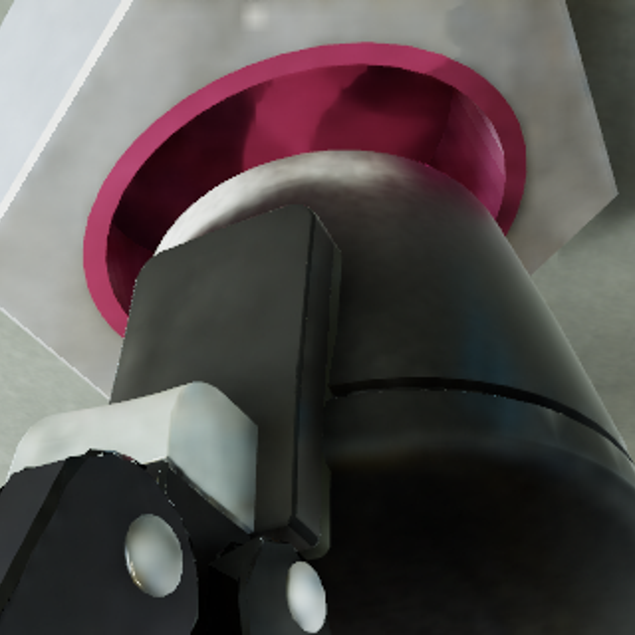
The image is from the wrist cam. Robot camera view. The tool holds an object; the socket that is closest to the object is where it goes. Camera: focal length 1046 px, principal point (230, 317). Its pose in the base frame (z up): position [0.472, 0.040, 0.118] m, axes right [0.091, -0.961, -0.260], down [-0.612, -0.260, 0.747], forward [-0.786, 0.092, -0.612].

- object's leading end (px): (325, 296)
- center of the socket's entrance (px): (309, 235)
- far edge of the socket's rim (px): (350, 345)
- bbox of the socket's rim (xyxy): [106, 65, 504, 363]
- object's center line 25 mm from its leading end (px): (350, 436)
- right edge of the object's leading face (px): (505, 245)
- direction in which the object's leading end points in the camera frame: [-0.06, -0.70, 0.72]
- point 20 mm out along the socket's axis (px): (350, 343)
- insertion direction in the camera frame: [-0.22, -0.75, 0.62]
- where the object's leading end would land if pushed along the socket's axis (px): (308, 252)
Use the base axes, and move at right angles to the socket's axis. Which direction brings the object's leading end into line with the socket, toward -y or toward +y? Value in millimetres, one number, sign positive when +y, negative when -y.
0.4
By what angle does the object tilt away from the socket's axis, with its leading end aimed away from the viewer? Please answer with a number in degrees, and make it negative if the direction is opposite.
9
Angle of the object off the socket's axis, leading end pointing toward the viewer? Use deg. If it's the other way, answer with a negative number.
-9
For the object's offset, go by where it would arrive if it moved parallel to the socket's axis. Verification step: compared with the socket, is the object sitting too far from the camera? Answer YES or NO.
YES
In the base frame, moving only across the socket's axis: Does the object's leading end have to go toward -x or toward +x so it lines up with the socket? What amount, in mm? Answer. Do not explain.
3.6 mm +x
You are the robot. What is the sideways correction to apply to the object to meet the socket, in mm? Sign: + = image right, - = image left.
+1.0 mm
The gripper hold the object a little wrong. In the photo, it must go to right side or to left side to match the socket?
Right side
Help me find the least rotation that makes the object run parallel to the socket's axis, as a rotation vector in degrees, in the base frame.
[10, -5, -3]
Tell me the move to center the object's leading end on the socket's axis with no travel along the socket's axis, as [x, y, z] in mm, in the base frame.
[3.6, 0.4, 0.0]
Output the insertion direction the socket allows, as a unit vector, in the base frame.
[-0.05, 0.46, -0.88]
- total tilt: 11°
